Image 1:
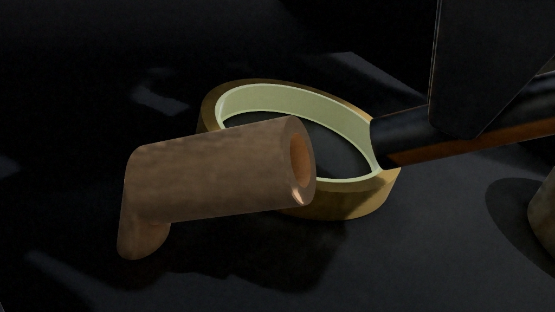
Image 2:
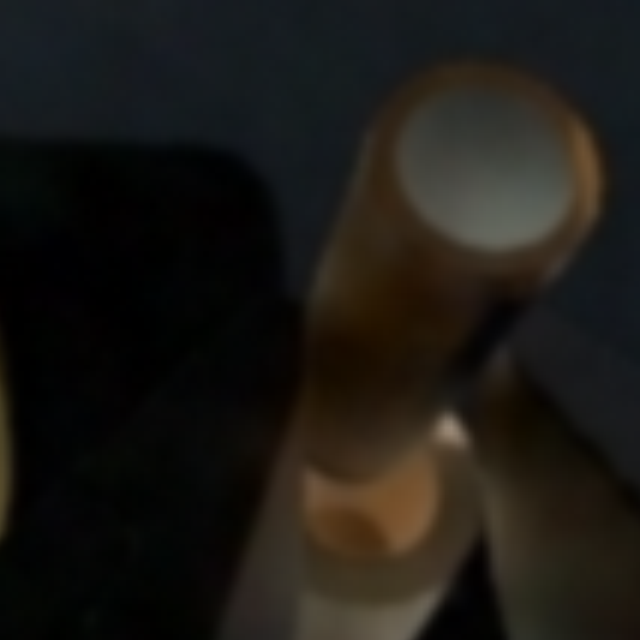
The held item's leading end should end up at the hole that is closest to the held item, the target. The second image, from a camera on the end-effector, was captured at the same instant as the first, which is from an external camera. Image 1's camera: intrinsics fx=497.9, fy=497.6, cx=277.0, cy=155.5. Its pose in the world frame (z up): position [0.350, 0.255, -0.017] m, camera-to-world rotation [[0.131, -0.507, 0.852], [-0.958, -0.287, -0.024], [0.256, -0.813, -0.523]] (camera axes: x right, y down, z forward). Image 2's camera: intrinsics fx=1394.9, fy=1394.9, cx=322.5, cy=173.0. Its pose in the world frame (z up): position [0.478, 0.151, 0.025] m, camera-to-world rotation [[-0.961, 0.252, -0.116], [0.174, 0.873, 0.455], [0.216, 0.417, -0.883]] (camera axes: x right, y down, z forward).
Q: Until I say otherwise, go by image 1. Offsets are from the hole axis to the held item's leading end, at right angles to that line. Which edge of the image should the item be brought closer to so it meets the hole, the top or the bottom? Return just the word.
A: bottom
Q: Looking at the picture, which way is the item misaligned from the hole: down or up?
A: Up
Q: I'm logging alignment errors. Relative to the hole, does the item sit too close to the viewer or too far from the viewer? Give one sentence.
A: It sits too far from the viewer.
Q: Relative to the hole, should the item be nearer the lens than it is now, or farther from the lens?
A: Nearer
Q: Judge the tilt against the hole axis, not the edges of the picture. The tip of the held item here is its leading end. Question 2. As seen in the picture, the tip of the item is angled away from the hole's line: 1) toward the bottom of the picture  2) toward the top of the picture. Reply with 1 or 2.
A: 1
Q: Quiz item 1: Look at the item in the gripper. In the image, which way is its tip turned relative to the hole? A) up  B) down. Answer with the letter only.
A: B
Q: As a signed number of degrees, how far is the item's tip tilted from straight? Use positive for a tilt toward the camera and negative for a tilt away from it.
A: -3°
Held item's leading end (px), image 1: (373, 145)
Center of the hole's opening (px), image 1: (300, 160)
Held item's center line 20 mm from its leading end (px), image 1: (451, 127)
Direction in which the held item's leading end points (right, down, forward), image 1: [-0.87, 0.22, 0.43]
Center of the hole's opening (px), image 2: (365, 485)
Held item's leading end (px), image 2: (349, 412)
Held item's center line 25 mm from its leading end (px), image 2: (403, 315)
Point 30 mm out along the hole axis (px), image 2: (410, 371)
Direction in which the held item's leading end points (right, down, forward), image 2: [-0.14, 0.44, 0.89]
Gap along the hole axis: 19.4 mm
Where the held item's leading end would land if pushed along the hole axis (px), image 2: (327, 481)
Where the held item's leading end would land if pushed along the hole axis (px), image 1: (304, 157)
